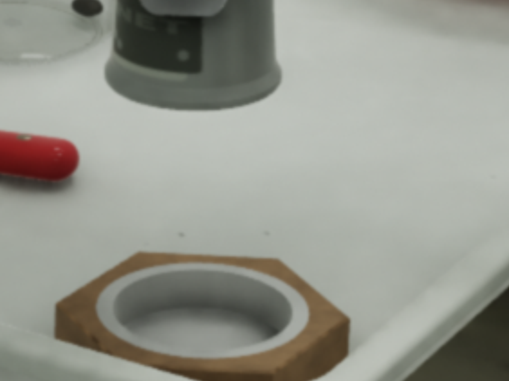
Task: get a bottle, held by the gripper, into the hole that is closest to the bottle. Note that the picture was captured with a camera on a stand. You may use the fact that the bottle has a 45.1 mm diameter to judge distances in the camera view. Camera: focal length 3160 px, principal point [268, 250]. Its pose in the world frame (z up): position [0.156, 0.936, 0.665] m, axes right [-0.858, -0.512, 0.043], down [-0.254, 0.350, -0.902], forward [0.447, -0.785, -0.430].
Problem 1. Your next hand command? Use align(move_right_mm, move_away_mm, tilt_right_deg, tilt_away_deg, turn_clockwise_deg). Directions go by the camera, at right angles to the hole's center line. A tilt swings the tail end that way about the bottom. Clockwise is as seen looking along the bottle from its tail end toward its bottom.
align(4.7, -18.9, 1, -1, 0)
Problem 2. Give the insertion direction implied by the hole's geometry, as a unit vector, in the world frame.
[0.00, 0.00, -1.00]
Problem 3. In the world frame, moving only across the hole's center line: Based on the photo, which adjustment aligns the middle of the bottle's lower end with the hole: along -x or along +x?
-x
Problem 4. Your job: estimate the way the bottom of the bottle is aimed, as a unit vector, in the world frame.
[-0.02, 0.01, -1.00]
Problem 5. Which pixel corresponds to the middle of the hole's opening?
[202, 309]
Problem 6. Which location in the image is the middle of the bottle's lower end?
[192, 79]
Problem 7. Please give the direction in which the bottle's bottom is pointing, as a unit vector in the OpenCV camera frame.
[-0.03, 0.91, 0.41]
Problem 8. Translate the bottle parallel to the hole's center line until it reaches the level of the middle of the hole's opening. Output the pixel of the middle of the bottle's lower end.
[185, 276]
